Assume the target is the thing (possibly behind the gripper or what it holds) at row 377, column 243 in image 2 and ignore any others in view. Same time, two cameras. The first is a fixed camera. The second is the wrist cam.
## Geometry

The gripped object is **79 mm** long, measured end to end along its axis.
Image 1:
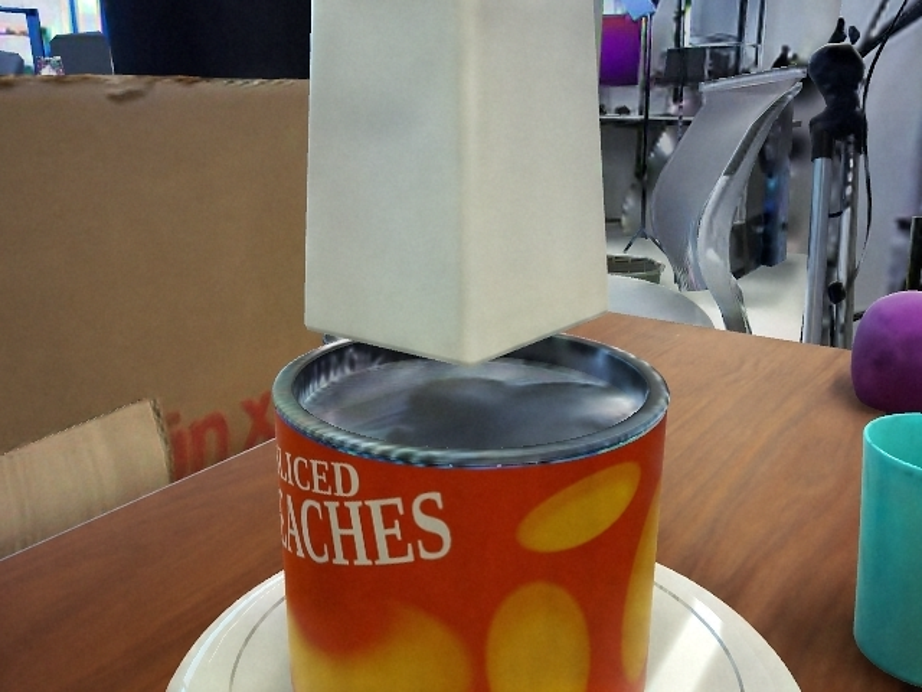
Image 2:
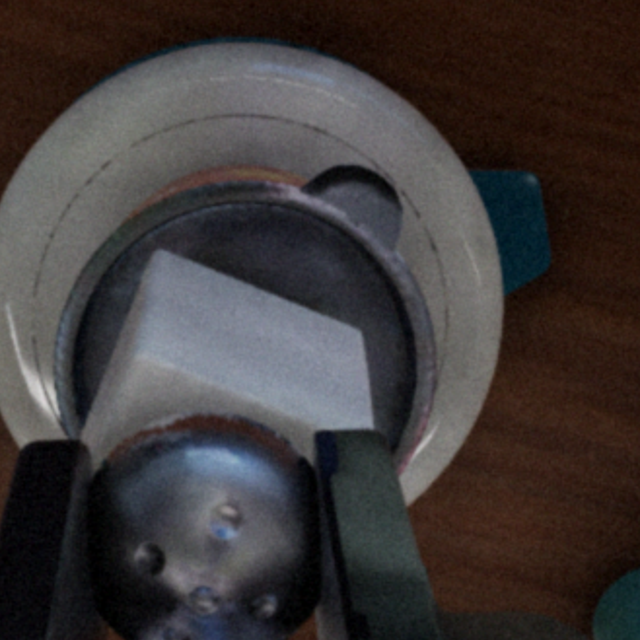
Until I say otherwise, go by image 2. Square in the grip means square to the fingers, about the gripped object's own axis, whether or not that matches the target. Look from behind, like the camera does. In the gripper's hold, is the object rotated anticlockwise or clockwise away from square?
It's rotated clockwise by 25 degrees.
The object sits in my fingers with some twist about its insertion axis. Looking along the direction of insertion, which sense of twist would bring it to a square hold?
Counterclockwise
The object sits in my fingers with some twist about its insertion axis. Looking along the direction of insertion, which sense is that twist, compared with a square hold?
Clockwise
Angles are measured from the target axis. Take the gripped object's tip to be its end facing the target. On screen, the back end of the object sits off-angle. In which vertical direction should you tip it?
Down
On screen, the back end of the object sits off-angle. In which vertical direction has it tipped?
Up
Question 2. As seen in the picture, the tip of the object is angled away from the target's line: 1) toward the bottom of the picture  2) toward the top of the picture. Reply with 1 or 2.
1
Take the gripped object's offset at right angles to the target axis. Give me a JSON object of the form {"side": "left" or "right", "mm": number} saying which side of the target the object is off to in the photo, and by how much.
{"side": "left", "mm": 4.3}
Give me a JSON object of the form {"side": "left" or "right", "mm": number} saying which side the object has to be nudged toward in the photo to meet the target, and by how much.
{"side": "right", "mm": 4.3}
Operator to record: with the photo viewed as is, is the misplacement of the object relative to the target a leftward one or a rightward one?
Leftward
